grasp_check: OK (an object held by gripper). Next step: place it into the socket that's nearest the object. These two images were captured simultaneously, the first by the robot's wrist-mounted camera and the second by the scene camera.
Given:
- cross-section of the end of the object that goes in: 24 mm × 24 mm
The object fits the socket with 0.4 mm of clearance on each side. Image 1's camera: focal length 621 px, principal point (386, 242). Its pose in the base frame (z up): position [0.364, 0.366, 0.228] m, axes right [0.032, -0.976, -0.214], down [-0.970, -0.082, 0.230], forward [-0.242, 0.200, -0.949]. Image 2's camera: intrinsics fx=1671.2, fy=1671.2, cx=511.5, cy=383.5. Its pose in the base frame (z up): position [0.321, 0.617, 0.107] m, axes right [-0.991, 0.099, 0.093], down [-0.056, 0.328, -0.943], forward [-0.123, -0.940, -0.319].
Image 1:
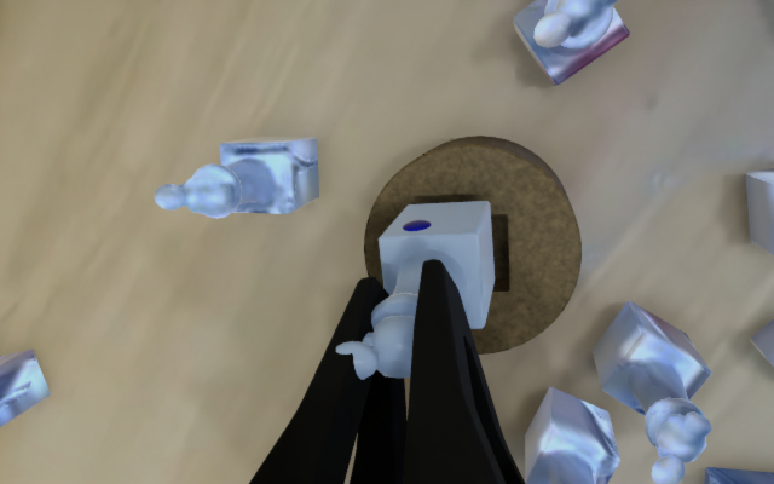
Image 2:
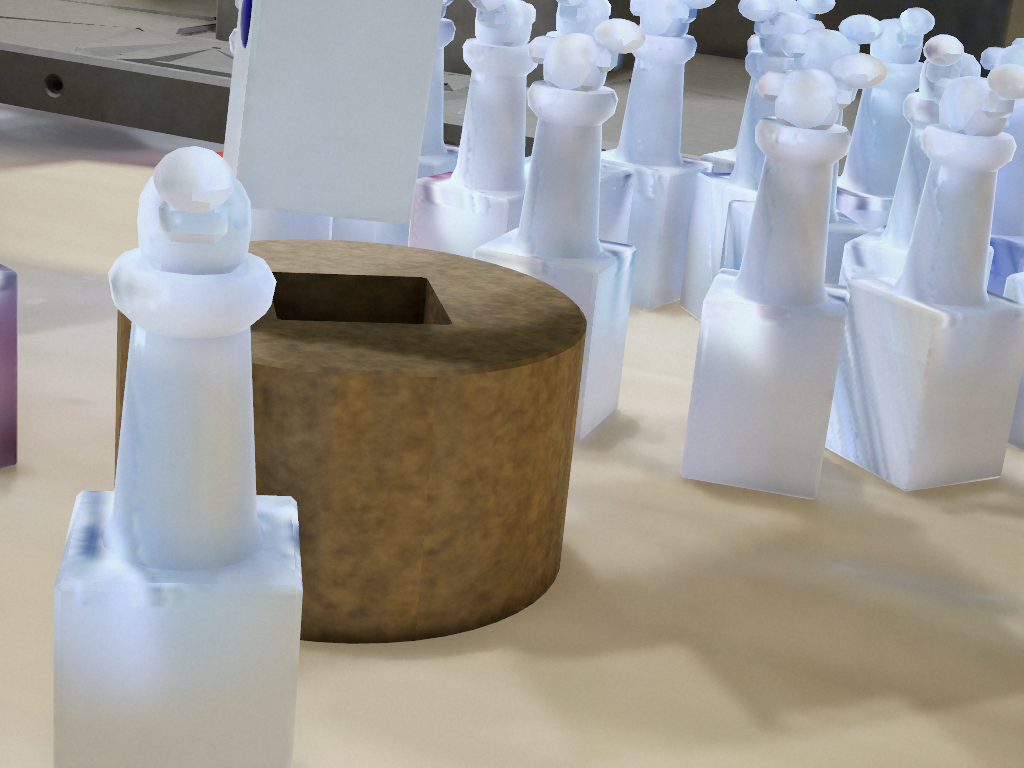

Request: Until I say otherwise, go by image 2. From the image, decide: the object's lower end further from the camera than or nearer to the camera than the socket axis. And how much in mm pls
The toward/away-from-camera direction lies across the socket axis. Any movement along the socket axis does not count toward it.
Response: Nearer, 4.3 mm
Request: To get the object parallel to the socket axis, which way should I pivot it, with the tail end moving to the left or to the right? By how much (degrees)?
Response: Left, 4 degrees
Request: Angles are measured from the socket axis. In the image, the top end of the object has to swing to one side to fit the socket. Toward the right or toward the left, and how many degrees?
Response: Toward the left, 4°
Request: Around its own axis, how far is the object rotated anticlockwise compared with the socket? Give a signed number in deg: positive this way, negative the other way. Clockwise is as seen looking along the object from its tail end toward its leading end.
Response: 1
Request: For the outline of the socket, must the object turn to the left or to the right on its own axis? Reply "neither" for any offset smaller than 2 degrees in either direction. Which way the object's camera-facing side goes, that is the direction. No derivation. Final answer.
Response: neither
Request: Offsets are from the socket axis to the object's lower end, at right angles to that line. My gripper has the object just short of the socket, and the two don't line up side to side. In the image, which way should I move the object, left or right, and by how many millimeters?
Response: Right, 7.0 mm
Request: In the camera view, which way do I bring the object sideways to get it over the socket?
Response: To the right
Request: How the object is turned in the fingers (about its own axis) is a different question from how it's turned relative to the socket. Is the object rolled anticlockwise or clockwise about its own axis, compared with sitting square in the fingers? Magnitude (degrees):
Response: Clockwise, 8 degrees
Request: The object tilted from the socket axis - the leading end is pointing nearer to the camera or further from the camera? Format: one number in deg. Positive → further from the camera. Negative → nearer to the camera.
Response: 1
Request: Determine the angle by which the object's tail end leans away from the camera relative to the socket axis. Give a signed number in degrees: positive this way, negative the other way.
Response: -1
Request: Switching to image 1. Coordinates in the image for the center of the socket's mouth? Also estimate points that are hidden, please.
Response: (468, 254)
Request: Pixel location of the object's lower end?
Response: (450, 242)
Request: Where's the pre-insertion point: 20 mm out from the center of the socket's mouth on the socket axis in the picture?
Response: (462, 271)
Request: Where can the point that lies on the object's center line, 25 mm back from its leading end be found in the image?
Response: (436, 272)
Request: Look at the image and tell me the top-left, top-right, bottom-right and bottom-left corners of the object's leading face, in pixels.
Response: (406, 204), (490, 199), (495, 281), (414, 282)
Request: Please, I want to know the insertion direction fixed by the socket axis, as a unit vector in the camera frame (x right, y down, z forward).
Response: [0.21, -0.23, 0.95]
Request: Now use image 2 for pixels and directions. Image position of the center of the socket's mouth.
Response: (356, 297)
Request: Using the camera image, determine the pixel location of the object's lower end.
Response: (313, 194)
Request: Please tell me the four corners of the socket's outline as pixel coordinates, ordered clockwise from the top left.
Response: (265, 271), (426, 277), (453, 324), (277, 319)
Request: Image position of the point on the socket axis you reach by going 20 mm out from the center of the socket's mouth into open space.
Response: (365, 162)
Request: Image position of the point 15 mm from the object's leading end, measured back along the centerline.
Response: (326, 89)
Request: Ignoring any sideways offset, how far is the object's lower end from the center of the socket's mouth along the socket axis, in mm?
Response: 15.8 mm
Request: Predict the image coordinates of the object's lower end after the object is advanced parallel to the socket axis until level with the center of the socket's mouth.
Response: (307, 302)
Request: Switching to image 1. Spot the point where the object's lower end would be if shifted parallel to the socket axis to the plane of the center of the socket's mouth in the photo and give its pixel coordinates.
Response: (456, 231)
